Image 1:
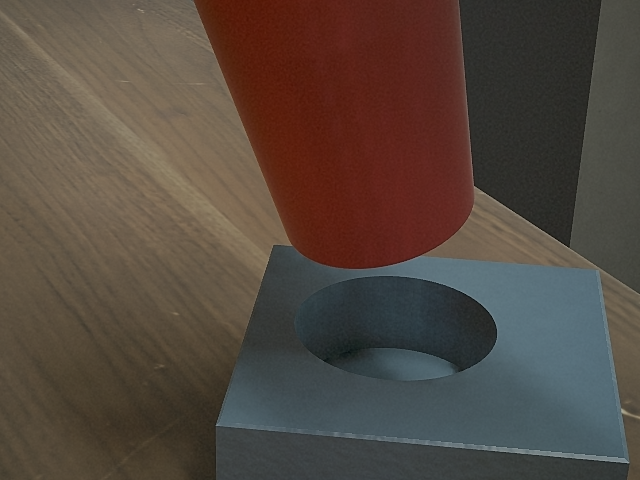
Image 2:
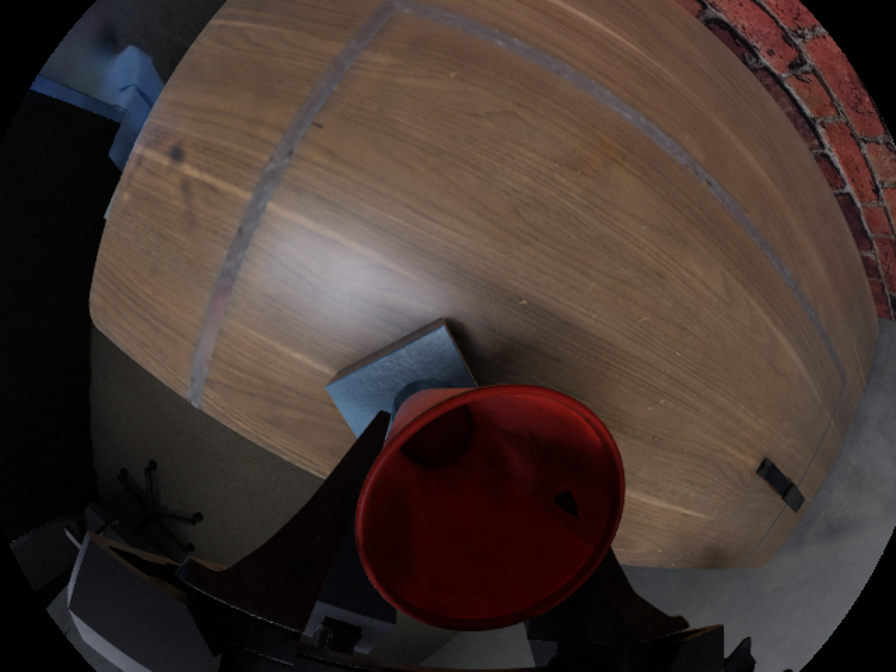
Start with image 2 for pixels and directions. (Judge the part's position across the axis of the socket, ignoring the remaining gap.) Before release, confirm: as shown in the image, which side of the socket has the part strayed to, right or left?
Right

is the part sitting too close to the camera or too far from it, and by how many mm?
too close to the camera, 7.6 mm

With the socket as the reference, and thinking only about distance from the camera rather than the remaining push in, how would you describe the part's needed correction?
Further from the camera

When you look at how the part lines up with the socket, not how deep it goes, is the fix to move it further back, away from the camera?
Yes

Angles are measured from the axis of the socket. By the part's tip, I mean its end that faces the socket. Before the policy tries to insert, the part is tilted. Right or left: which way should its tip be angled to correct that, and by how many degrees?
Right, 7.0 degrees

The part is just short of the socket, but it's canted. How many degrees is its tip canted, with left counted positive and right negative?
+7.0°

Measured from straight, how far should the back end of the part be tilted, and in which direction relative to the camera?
15.0°, away from the camera

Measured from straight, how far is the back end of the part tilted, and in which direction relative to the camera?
15.0°, toward the camera

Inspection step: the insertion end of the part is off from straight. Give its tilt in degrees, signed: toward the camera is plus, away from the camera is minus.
-15.0°
